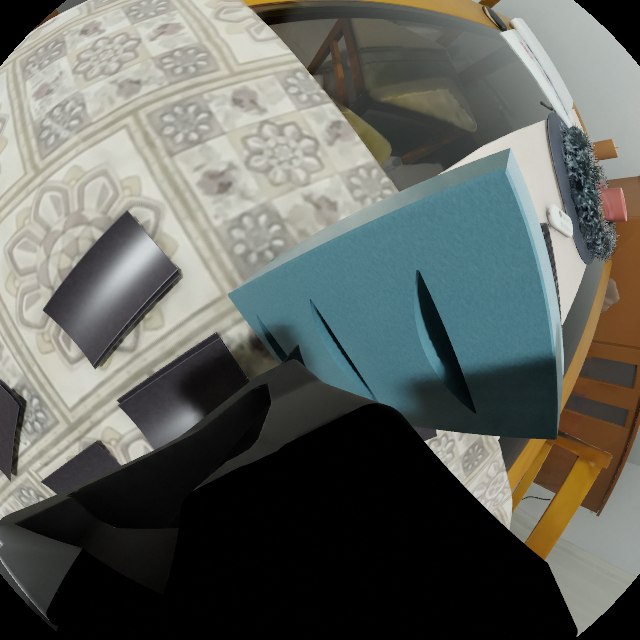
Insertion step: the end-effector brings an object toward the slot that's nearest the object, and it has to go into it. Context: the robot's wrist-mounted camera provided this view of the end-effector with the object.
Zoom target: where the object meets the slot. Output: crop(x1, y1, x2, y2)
crop(250, 220, 470, 440)
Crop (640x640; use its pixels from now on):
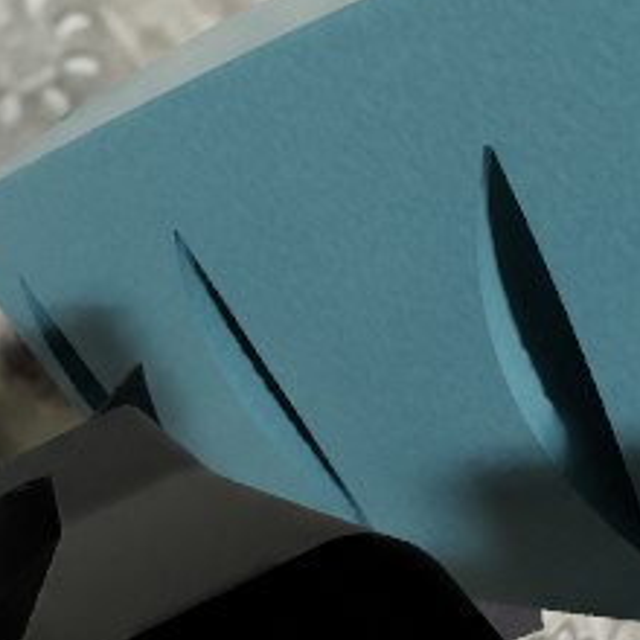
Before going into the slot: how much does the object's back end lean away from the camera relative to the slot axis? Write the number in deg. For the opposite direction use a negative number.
-7.5
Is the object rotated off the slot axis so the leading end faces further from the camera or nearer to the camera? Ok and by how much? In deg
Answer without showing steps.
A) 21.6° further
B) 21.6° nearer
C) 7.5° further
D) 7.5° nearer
C
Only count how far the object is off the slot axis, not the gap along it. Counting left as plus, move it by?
5.9 mm
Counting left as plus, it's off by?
-5.9 mm
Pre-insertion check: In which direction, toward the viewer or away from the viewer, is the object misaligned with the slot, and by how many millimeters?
Away from the viewer, 5.6 mm
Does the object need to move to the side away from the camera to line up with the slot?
No
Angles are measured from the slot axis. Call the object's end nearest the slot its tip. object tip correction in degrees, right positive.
4.7
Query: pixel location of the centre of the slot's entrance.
(263, 400)
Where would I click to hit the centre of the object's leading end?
(230, 514)
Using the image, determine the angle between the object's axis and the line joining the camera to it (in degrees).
60.4°
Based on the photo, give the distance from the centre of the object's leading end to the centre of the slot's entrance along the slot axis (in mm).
13.2 mm
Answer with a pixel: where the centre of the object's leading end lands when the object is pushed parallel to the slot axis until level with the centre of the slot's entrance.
(285, 443)
